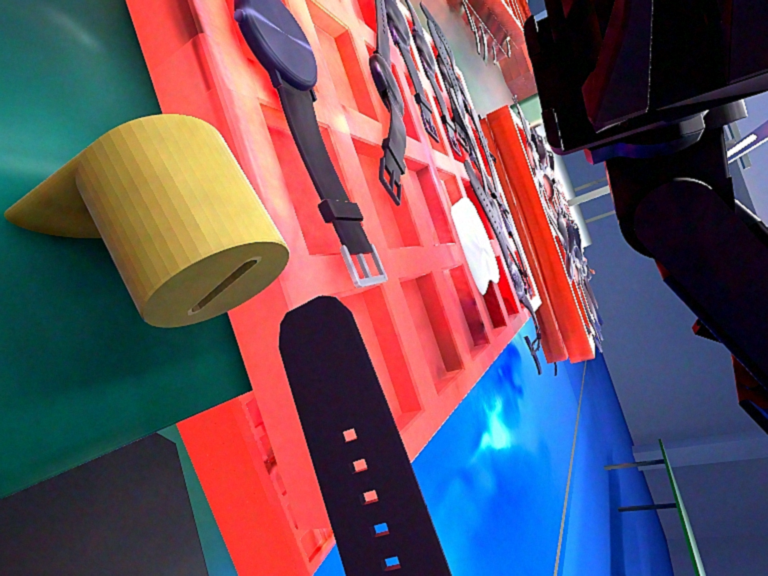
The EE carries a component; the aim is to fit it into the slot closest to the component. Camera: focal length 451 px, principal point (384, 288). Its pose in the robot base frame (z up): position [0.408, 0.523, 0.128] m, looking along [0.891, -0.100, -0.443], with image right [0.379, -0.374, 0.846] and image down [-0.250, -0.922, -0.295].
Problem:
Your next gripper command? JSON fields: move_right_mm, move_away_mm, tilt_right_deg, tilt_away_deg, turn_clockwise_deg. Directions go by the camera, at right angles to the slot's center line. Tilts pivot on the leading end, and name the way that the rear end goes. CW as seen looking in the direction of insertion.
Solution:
{"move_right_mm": -14.4, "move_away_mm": 6.4, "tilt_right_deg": 11, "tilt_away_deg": 0, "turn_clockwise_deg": 0}
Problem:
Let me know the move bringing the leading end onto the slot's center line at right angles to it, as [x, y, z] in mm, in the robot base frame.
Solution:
[-4.7, -3.6, -14.6]
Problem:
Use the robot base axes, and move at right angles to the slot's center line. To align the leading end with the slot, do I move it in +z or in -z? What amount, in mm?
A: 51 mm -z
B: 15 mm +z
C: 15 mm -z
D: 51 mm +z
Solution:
C
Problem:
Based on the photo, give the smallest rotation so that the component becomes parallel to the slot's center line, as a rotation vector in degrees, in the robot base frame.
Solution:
[-9, 4, 7]
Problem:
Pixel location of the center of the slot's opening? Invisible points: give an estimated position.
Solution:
(221, 286)
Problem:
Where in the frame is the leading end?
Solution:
(305, 304)
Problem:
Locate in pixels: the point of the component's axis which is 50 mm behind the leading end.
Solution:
(381, 533)
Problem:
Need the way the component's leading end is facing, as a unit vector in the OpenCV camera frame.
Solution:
[-0.35, -0.91, 0.25]
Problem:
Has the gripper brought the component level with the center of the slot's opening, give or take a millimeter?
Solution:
No
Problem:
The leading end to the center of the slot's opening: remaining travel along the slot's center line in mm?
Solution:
16 mm
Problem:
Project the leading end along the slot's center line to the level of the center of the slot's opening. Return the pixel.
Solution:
(272, 248)
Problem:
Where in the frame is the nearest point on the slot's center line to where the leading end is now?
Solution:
(252, 342)
